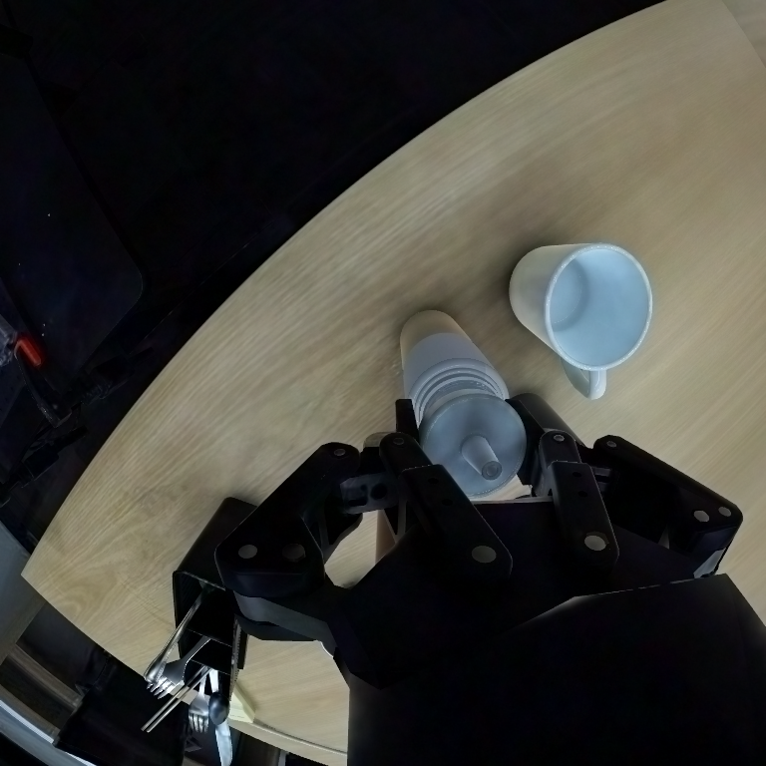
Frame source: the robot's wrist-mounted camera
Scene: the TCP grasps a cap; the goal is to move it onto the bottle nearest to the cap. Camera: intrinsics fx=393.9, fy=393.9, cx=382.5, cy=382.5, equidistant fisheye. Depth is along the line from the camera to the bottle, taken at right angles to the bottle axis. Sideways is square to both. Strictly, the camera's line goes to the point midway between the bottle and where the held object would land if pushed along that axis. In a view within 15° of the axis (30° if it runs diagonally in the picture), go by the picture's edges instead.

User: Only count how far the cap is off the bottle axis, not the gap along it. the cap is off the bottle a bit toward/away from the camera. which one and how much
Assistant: toward, 2.5 mm

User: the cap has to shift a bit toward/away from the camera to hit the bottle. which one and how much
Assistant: away, 2.5 mm

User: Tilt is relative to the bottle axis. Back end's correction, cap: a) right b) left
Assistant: b

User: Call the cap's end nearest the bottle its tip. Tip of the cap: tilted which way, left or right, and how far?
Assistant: 6° to the left

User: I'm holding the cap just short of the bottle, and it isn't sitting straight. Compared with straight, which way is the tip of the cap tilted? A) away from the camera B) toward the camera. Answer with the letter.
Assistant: A

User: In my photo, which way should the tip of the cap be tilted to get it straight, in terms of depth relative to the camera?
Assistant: Toward the camera

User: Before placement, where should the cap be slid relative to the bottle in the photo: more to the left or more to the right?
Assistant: It should be slid more to the right.

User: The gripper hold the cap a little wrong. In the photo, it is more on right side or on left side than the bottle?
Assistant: Left side
